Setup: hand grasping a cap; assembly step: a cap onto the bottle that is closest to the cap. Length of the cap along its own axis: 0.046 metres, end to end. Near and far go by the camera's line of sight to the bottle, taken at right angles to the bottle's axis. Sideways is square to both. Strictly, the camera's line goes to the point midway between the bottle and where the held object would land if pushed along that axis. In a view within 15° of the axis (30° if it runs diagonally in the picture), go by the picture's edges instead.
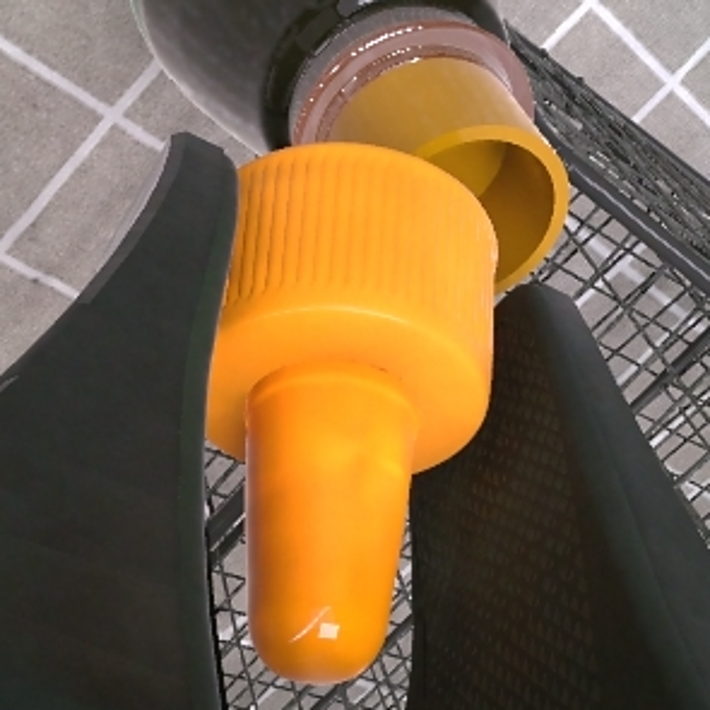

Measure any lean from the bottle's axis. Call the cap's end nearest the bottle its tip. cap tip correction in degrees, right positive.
-21

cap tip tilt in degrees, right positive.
21

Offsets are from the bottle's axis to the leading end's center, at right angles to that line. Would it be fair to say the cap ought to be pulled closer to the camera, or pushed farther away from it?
pushed

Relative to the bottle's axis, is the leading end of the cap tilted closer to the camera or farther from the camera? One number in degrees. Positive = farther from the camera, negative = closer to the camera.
-3

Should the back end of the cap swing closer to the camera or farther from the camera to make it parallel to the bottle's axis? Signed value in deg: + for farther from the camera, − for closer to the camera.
-3

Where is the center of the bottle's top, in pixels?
(467, 222)

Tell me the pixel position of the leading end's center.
(344, 251)

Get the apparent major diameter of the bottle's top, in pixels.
223

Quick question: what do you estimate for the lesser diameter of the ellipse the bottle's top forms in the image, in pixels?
166

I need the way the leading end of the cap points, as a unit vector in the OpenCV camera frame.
[0.04, -0.77, 0.64]

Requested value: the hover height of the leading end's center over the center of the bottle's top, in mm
5.8

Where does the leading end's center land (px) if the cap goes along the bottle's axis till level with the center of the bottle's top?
(329, 220)
